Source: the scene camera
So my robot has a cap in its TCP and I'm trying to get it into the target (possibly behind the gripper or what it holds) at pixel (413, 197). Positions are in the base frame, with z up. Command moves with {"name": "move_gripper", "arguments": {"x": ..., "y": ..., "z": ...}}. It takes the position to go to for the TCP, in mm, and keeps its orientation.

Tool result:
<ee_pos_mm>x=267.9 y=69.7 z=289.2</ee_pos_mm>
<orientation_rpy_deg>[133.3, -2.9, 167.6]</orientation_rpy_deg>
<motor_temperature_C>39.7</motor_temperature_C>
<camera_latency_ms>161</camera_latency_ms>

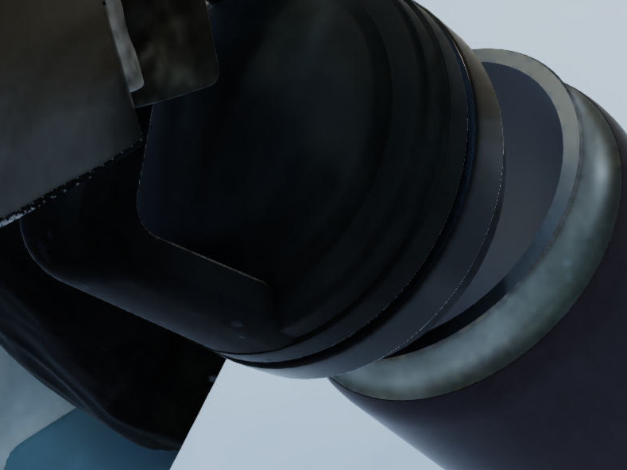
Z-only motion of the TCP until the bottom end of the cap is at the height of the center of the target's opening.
{"name": "move_gripper", "arguments": {"x": 267.9, "y": 69.7, "z": 275.8}}
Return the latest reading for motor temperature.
39.7 C
